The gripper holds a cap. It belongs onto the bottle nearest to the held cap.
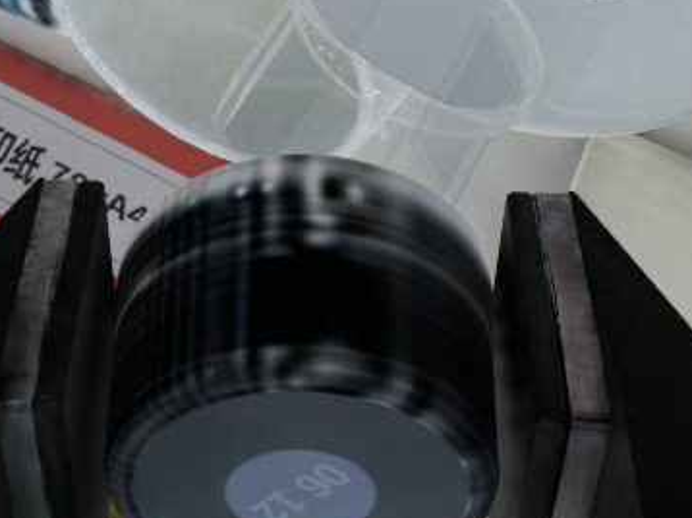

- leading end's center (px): [303, 282]
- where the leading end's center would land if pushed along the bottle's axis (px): [374, 160]
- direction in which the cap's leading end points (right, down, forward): [0.04, -0.61, 0.80]
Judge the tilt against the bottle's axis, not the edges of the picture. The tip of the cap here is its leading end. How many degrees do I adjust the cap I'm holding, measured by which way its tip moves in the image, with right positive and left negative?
22°
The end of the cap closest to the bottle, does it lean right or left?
It leans left.
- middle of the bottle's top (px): [330, 170]
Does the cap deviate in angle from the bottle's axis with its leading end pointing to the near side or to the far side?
far side
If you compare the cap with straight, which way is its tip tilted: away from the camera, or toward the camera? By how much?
Away from the camera, 17 degrees
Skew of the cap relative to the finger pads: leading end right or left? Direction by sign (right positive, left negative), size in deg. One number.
0
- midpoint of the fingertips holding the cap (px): [303, 297]
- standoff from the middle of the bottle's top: 14.2 mm
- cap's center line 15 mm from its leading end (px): [300, 433]
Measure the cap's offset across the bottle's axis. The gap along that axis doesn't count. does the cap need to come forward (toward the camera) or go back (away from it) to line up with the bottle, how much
back, 5.4 mm
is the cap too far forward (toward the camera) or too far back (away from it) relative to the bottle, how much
too far forward, 5.4 mm
